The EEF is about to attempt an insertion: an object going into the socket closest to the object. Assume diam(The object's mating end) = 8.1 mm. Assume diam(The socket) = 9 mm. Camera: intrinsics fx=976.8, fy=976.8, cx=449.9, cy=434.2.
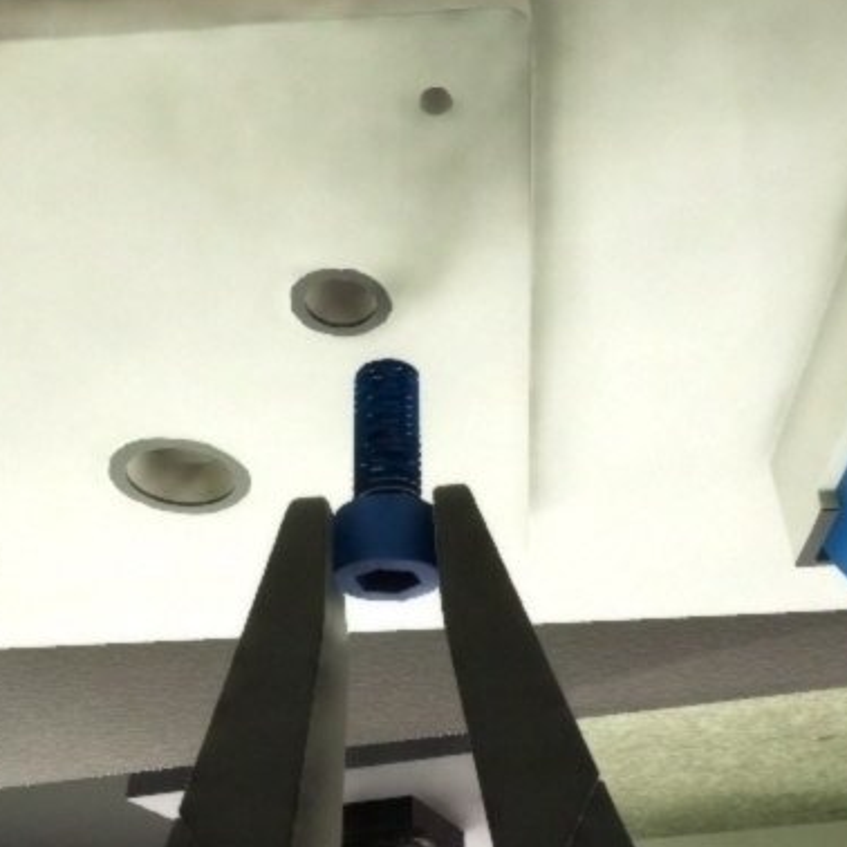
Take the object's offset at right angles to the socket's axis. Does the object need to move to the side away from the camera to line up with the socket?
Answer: No

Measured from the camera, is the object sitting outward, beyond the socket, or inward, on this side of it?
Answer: Outward

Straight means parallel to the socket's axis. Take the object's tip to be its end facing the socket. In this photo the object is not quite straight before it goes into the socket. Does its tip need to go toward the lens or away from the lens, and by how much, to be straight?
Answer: Away from the lens, 4°

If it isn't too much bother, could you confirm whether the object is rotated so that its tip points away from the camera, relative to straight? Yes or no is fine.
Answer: No

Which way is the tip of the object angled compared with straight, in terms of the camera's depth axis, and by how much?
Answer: Toward the camera, 4°

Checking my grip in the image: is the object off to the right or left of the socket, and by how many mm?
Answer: Right, 6.2 mm
